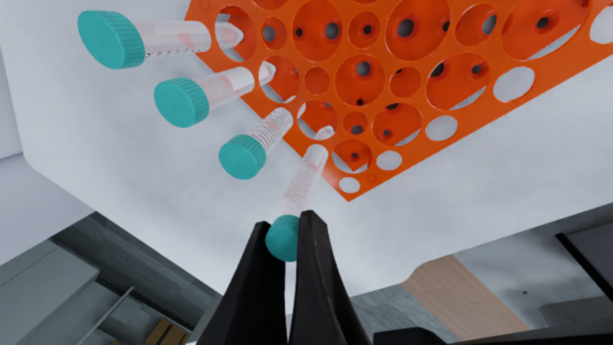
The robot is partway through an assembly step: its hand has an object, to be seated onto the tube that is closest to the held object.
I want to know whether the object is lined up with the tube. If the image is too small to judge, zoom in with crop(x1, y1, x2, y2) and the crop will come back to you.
crop(240, 180, 340, 280)
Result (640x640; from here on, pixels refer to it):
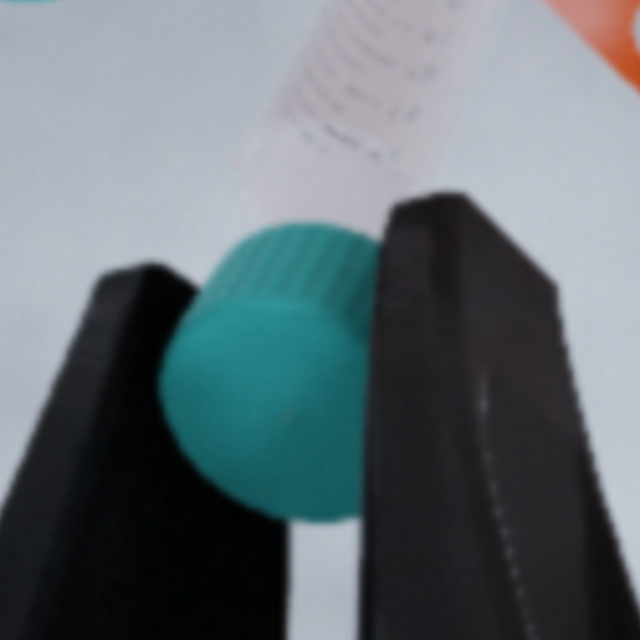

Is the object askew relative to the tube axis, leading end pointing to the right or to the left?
Right

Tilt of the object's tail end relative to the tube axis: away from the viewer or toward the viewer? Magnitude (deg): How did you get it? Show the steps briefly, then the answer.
If it were straight, the object would be seen about 53° from end-on
It's seen about 42° from end-on
Its tail end leans 53 - 42 = 11° toward the viewer, so its leading end points away from the viewer
So: 11° toward

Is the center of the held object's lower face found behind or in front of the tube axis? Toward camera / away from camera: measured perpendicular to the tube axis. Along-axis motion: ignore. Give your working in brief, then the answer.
Leading end at (330,332), tube at (326,190)
Gap along the axis ≈ 7.6 mm
Pushed straight on, it lands at (358,265)
Its miss has a component of 55.2 px away from the viewer
Scale that way ≈ 7.91 px/mm
Offset = 55.2 / 7.91 = 7.0 mm
So: Behind
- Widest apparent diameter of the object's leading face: 264 px
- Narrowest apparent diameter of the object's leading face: 202 px
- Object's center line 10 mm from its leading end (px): (288,413)
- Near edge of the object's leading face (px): (376,237)
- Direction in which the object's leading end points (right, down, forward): [0.25, -0.37, 0.90]
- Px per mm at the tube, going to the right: 12.0
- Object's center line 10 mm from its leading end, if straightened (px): (288,432)
